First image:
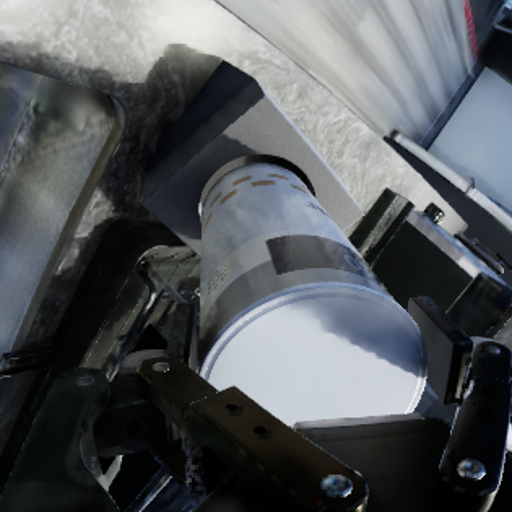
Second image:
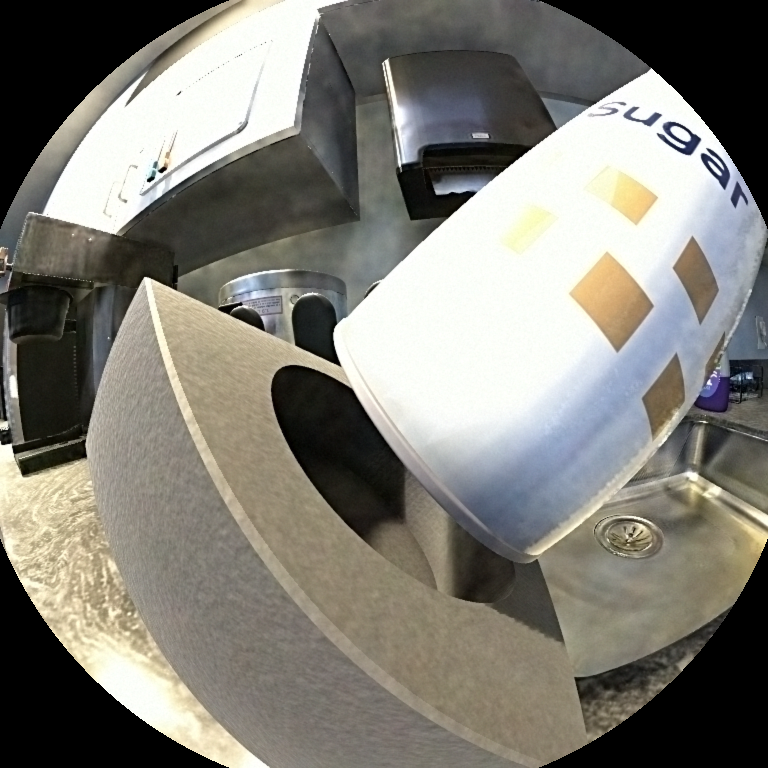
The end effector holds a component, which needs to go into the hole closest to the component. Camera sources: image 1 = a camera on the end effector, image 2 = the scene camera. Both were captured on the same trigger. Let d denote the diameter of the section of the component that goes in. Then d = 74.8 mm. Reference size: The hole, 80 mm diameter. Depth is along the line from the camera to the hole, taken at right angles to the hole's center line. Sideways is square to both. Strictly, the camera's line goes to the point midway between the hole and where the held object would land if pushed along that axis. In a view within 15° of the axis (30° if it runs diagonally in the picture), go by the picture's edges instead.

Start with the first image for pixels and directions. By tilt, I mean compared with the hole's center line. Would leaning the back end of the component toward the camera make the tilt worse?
Yes
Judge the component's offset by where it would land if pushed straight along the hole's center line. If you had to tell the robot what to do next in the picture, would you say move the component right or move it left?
I'd say move it right.
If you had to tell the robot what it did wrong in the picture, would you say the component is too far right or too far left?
I'd say it's too far left.
